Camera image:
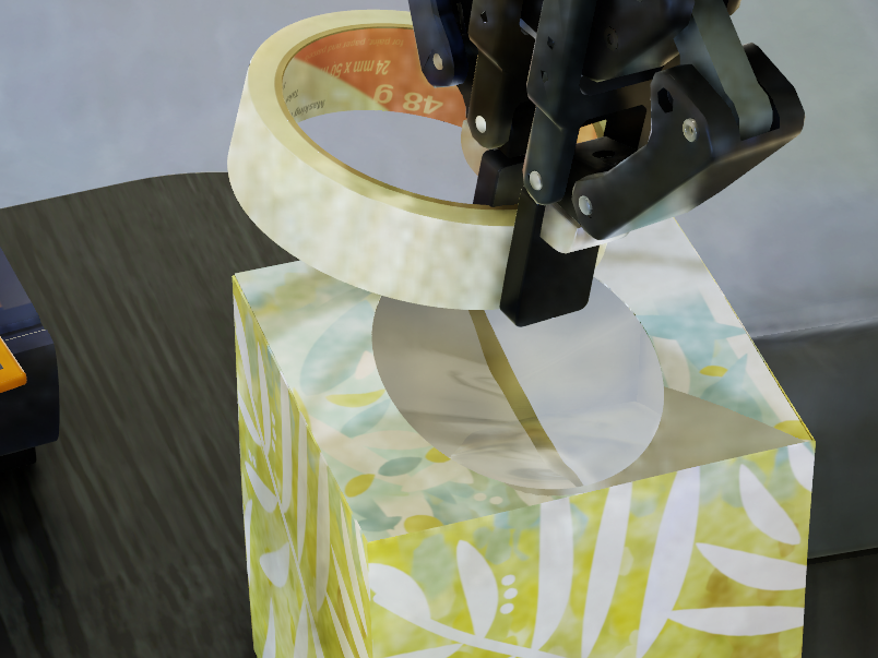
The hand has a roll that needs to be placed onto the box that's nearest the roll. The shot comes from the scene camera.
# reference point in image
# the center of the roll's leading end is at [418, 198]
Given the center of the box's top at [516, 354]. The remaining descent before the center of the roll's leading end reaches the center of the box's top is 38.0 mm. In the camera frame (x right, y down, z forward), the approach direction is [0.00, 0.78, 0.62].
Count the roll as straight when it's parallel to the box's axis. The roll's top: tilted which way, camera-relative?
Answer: Away from the camera.
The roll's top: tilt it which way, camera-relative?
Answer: Toward the camera.
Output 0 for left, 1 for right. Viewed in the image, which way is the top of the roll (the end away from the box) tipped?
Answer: 1
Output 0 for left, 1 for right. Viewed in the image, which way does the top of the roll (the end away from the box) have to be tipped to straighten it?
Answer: 0
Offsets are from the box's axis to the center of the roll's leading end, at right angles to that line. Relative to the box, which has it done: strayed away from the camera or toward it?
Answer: away
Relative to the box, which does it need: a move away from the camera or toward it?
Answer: toward
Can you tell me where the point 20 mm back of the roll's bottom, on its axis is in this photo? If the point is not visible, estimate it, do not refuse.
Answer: [436, 129]
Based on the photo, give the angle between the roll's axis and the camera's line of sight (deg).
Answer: 58.6 deg
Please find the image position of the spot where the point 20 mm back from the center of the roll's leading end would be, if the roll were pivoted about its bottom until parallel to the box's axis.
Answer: [416, 130]
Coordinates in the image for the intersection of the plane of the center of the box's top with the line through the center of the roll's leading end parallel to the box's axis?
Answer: [421, 322]
